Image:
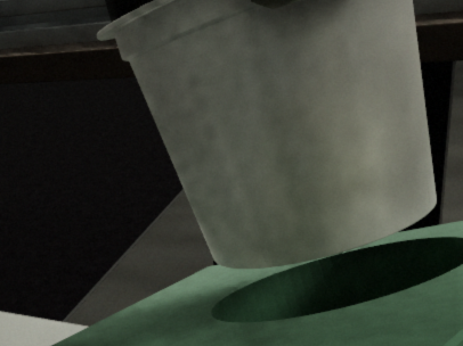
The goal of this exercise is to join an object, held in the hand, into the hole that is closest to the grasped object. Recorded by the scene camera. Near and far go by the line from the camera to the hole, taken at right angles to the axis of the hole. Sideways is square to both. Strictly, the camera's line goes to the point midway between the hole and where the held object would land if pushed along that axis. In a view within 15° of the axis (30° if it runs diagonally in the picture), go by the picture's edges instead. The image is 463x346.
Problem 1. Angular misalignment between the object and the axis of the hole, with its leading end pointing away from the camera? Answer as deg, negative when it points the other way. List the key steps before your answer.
If it were straight, the object would be seen about 82° from end-on
It's seen about 76° from end-on
Its back end leans 82 - 76 = 6° towards the camera, so its leading end points away from the camera
Final answer: 6
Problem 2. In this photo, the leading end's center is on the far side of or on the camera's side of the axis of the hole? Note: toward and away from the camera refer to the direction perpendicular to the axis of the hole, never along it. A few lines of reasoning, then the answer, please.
Leading end at (318, 228), hole at (335, 278)
Gap along the axis ≈ 8.3 mm
Pushed straight in, it lands at (332, 273)
Its miss has a component of 5.0 px away from the camera
Scale that way ≈ 1.18 px/mm
Offset = 5.0 / 1.18 = 4.2 mm
Final answer: far side
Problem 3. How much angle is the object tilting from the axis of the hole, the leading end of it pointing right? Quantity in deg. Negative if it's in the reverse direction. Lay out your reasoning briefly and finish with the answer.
Leading end at (318, 228)
30 mm back along its center line: (270, 60)
If it were straight, that would be at (268, 61)
The difference has a component of 2.8 px right
At about 6.46 px/mm, that's 2.8 / 6.46 = 0.4 mm
Its back end leans asin(0.4 / 30) = 1° that way, so its leading end points left
Final answer: -1
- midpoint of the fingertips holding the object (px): (246, 41)
